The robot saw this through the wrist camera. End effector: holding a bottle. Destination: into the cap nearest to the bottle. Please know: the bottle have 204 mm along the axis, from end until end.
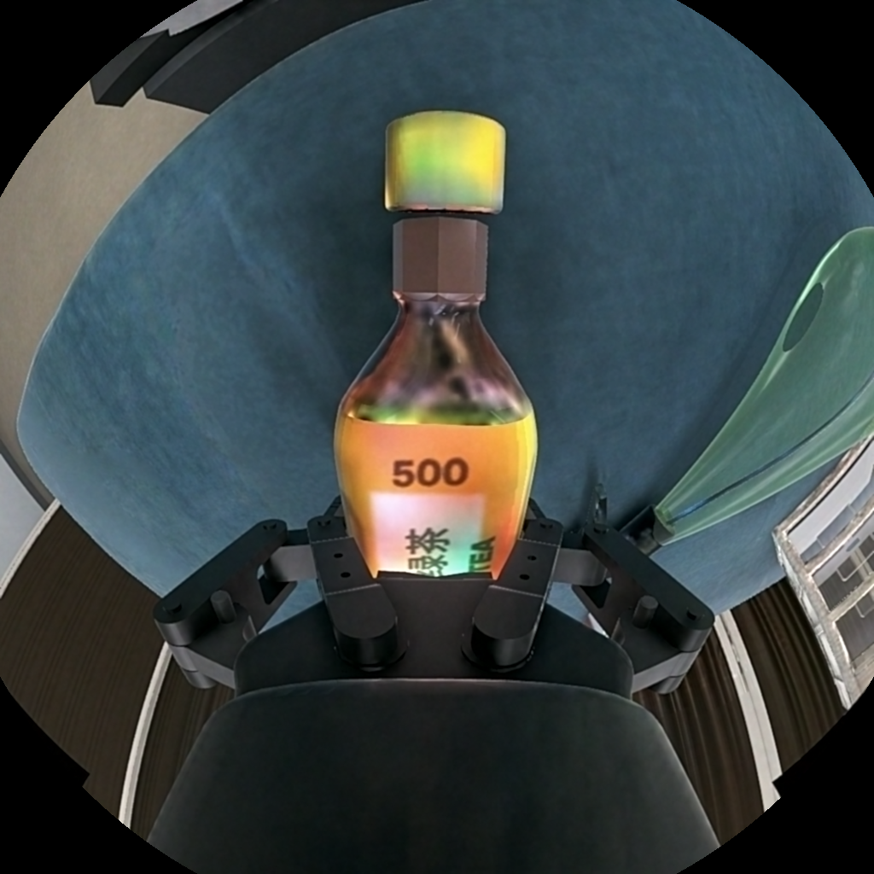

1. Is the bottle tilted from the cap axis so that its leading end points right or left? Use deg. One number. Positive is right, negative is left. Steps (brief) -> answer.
Leading end at (440, 224)
50 mm back along its center line: (437, 382)
If it were straight, that would be at (436, 374)
The difference has a component of 0.8 px right
At about 3.01 px/mm, that's 0.8 / 3.01 = 0.3 mm
Its tail end leans asin(0.3 / 50) = 0° that way
=> 0
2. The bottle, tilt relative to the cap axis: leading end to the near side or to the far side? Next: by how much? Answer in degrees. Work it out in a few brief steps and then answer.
If it were straight, the bottle would be seen about 90° from end-on
It's seen about 82° from end-on
Its tail end leans 90 - 82 = 8° to the near side, so its leading end points to the far side
=> far side, 8 degrees
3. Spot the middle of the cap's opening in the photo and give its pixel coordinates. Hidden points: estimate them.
(443, 211)
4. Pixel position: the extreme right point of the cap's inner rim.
(494, 213)
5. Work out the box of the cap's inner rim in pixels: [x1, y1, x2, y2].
[393, 208, 494, 214]
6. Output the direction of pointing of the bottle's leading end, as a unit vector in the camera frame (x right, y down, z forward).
[0.02, -0.89, -0.46]
